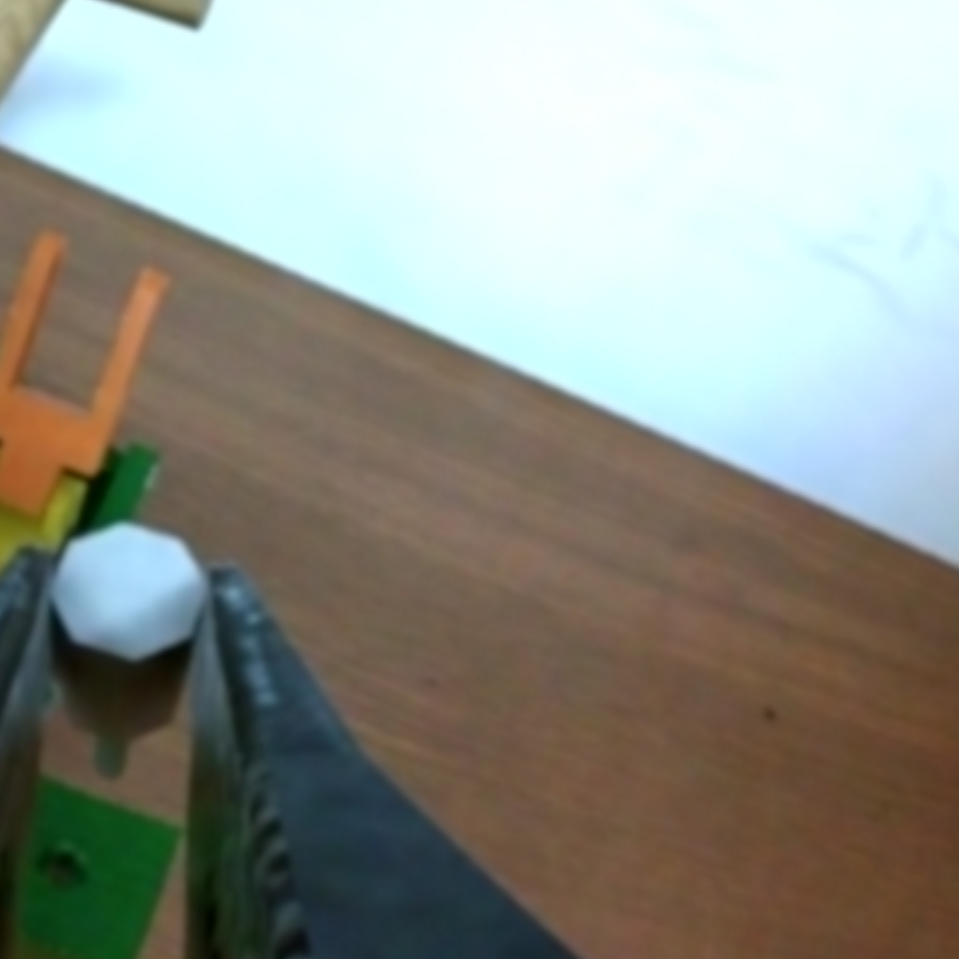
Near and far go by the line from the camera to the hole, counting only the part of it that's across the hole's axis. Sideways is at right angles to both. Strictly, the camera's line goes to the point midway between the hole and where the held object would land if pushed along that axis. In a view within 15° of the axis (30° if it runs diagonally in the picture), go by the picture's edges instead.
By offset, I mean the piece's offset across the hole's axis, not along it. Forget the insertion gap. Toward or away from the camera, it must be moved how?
Toward the camera
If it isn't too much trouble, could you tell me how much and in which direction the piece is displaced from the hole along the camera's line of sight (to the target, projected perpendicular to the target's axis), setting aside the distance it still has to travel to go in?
6 mm away from the camera
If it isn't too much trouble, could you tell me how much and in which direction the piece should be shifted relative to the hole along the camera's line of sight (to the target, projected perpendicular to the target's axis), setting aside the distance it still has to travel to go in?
6 mm toward the camera
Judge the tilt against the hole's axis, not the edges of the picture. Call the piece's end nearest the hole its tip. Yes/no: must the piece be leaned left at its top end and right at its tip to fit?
no
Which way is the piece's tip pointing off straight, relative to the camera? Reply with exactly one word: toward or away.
away
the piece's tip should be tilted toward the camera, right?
yes
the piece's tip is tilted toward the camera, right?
no
